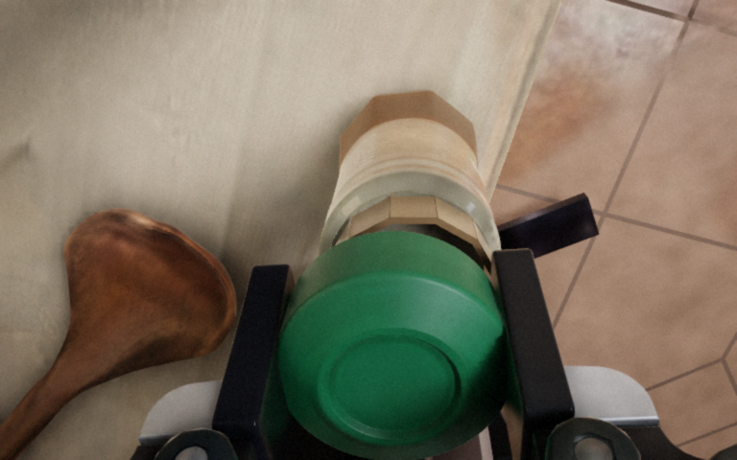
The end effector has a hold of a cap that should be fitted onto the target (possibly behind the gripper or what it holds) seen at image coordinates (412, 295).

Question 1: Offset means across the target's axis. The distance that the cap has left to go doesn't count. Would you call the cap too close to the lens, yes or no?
No
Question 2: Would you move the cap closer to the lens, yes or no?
Yes
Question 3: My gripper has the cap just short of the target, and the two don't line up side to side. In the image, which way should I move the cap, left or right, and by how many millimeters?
Right, 3.7 mm
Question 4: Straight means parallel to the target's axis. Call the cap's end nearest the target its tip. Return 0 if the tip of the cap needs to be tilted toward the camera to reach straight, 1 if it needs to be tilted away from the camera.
1
